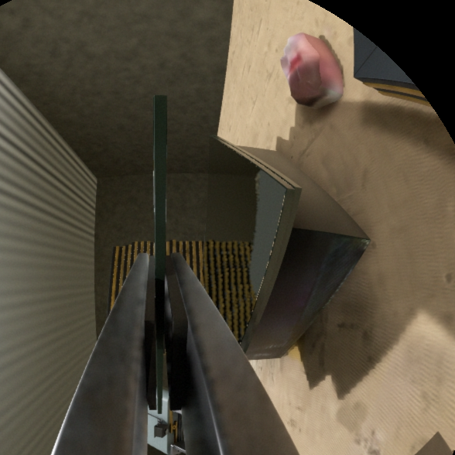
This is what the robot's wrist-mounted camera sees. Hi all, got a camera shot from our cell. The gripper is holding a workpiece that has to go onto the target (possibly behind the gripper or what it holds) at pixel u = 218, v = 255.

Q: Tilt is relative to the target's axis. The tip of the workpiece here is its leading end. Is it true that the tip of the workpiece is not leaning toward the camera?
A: Yes
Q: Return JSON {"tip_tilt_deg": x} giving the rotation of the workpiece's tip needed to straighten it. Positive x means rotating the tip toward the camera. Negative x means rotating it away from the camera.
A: {"tip_tilt_deg": 5}
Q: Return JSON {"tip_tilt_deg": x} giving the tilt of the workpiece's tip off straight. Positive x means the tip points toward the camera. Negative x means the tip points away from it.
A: {"tip_tilt_deg": -5}
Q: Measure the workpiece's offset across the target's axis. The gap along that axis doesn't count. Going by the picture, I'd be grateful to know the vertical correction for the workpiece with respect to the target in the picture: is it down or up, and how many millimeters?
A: Down, 7.6 mm
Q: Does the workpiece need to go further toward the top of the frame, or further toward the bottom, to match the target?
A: Further toward the bottom
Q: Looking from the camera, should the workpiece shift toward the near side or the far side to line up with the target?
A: Far side
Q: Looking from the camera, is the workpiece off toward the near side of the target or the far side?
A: Near side
